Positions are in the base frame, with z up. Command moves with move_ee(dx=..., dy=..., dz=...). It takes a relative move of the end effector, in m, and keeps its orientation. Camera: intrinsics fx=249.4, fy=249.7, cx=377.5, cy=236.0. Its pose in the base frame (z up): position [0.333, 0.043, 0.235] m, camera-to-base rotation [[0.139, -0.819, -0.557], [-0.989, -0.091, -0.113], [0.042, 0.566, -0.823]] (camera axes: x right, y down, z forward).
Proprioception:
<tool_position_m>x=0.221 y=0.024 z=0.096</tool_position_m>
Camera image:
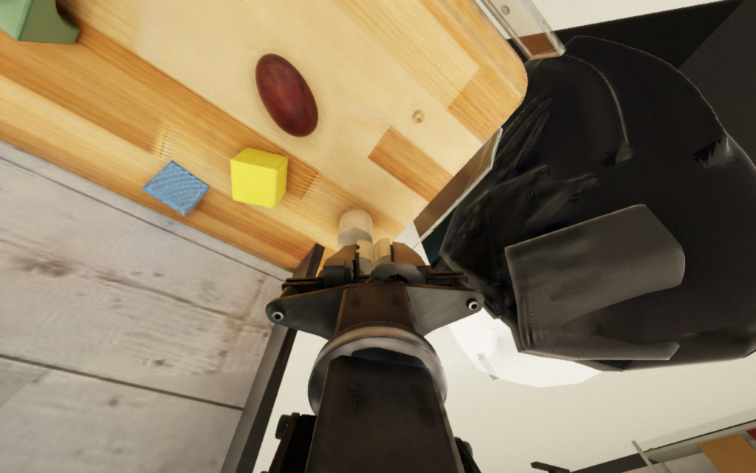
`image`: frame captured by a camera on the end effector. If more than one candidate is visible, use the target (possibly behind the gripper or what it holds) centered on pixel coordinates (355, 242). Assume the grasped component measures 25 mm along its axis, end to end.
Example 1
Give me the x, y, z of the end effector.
x=0.221 y=0.024 z=0.096
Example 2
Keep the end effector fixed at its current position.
move_ee(dx=0.000, dy=0.000, dz=0.000)
